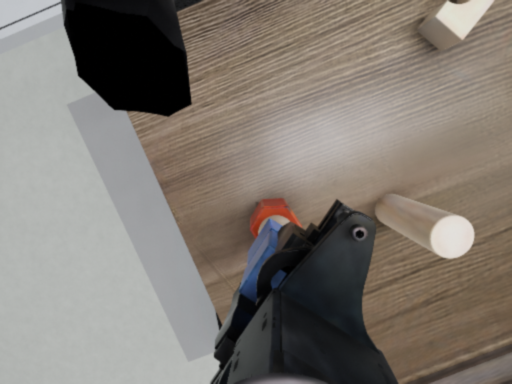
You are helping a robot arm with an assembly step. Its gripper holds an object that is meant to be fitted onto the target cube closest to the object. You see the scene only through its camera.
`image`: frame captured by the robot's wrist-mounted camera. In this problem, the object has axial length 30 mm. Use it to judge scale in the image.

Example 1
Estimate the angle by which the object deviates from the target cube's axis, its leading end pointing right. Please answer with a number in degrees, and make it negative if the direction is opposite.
4

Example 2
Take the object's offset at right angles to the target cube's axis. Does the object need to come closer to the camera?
No.

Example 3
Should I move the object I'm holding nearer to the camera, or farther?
I should move it farther.

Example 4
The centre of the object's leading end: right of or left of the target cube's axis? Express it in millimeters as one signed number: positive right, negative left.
0

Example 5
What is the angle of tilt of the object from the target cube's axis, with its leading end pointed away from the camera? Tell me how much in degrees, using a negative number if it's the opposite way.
2
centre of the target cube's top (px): (278, 258)
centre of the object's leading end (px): (278, 263)
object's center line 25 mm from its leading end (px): (278, 280)
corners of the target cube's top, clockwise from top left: (271, 227), (310, 250), (284, 289), (246, 267)
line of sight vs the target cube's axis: 20 degrees
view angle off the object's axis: 20 degrees
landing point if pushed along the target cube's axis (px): (276, 256)
